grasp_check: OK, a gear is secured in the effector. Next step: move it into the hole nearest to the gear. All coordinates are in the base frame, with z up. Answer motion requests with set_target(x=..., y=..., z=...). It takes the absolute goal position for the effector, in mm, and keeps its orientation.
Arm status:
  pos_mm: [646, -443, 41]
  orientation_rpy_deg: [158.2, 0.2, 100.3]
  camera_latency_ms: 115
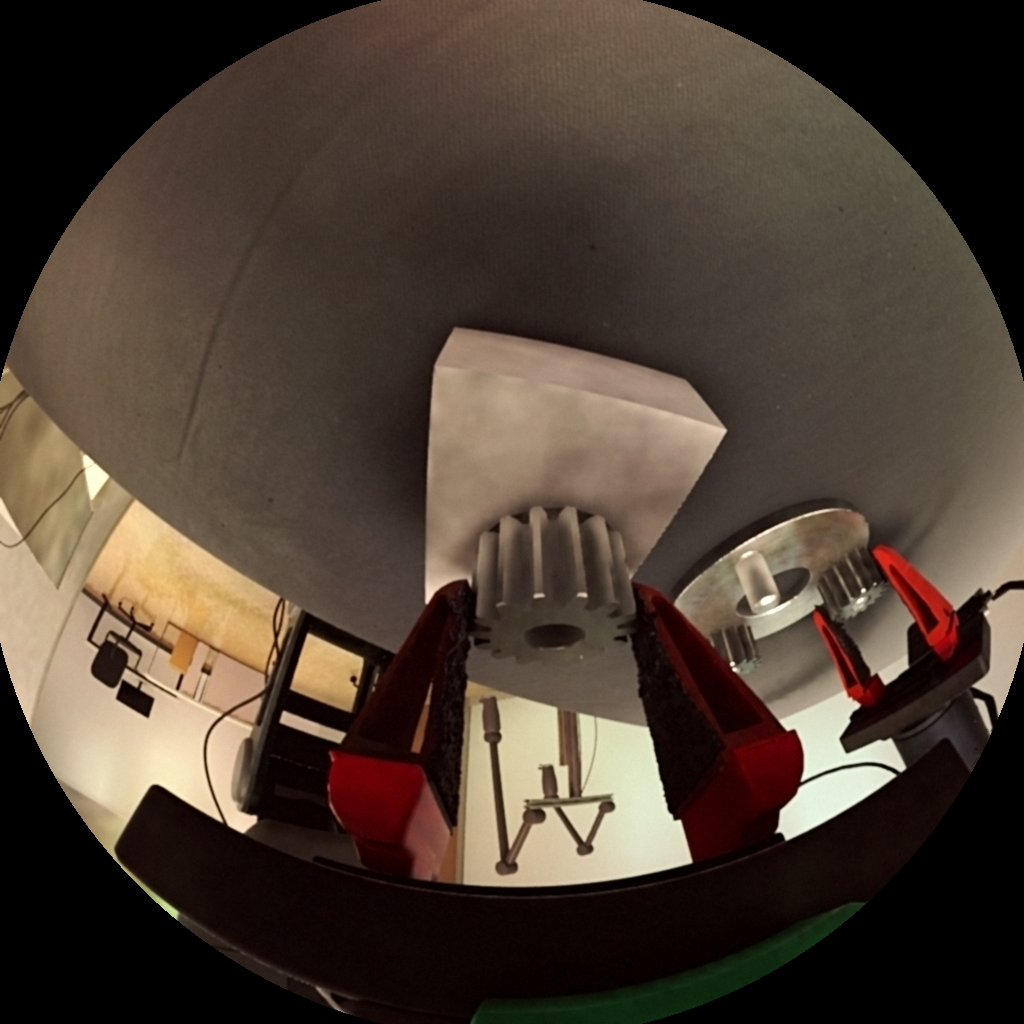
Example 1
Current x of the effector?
646
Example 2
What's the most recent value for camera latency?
115 ms
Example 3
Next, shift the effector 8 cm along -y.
set_target(x=646, y=-523, z=41)
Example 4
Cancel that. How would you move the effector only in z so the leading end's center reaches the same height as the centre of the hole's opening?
set_target(x=646, y=-443, z=38)
